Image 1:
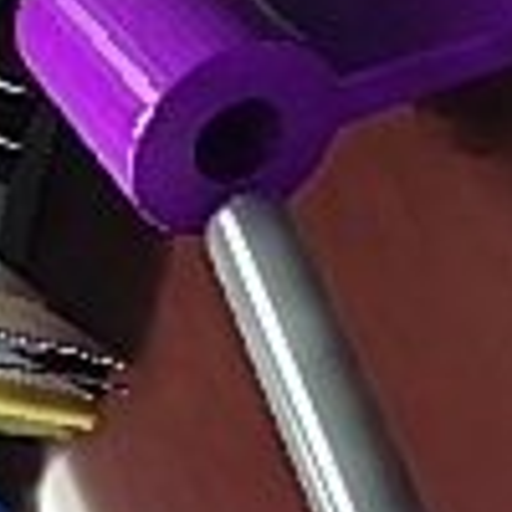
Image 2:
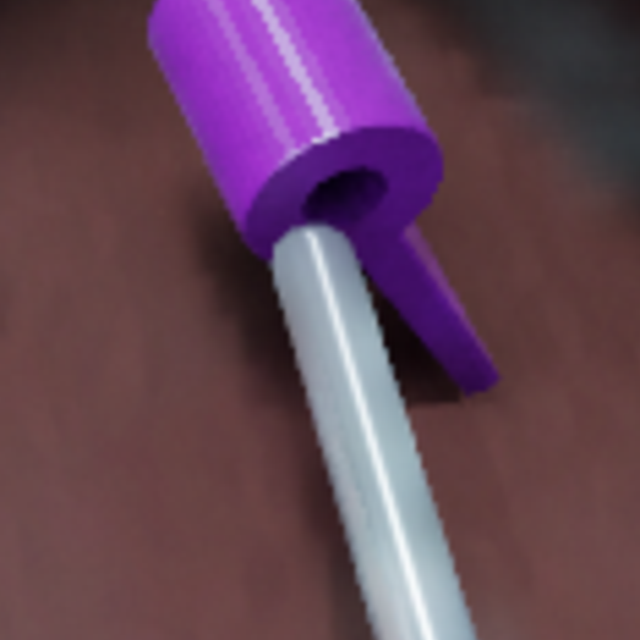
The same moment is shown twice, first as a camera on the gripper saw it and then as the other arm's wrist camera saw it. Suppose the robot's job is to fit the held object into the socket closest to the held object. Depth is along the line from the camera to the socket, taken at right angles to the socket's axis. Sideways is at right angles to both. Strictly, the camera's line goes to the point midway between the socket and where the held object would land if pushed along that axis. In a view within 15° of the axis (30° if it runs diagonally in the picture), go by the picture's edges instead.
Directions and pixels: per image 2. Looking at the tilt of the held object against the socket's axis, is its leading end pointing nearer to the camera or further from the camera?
Further

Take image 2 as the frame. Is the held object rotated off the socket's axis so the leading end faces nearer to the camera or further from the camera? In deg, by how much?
Further, 10.9°

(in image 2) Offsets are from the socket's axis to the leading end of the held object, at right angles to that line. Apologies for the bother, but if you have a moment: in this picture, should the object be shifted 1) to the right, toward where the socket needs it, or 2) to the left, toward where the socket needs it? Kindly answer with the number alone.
1

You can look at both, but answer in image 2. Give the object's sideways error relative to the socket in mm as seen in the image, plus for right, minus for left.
-6.4 mm

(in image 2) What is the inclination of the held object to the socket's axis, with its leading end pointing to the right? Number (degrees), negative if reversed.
7.5

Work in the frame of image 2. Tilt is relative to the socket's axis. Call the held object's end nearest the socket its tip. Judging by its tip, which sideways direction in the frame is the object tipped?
Right
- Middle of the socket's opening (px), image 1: (239, 141)
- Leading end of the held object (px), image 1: (244, 211)
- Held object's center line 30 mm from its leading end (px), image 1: (335, 428)
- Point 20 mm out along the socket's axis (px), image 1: (334, 247)
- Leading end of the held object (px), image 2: (308, 243)
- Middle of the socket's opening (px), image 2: (344, 198)
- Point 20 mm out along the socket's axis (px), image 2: (412, 326)
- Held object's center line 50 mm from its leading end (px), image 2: (405, 573)
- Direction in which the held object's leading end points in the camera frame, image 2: [-0.05, -0.60, 0.80]
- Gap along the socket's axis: 4.4 mm
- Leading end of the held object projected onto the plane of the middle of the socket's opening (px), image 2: (294, 216)
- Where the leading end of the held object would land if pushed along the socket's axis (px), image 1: (225, 189)
